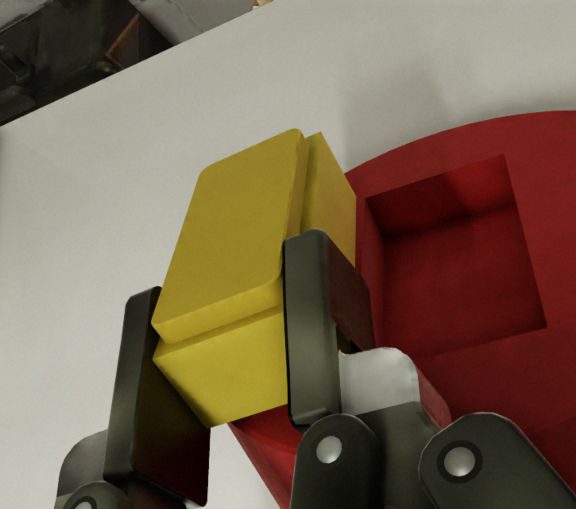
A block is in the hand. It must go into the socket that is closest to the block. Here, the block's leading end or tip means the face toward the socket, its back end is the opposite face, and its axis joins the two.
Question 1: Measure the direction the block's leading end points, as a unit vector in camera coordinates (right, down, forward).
[0.47, 0.75, 0.47]
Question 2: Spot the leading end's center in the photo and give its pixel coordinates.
(287, 300)
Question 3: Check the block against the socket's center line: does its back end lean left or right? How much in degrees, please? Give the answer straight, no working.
4° left
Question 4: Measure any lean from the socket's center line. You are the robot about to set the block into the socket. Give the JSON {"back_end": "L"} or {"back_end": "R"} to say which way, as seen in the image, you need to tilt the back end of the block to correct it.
{"back_end": "R"}
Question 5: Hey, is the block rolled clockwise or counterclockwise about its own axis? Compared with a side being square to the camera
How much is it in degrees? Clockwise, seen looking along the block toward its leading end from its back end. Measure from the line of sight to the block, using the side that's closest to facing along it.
24° clockwise
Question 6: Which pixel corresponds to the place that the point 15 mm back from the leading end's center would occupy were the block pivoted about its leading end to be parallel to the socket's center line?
(258, 244)
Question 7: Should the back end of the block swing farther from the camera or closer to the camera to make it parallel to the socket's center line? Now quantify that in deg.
1° farther
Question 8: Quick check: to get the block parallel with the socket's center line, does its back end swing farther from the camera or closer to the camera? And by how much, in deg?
1° farther
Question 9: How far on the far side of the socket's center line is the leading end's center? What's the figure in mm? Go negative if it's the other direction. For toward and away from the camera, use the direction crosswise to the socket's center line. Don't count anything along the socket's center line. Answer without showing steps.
-5
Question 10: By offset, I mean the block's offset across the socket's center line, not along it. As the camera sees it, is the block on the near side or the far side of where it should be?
the near side
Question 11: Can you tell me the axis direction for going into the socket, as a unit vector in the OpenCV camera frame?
[0.41, 0.78, 0.47]
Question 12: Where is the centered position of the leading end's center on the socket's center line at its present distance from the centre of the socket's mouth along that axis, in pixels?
(428, 222)
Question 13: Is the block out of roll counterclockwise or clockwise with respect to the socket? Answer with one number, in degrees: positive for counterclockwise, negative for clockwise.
1
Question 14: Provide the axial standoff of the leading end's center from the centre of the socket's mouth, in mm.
8
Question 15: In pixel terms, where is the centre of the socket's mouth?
(439, 250)
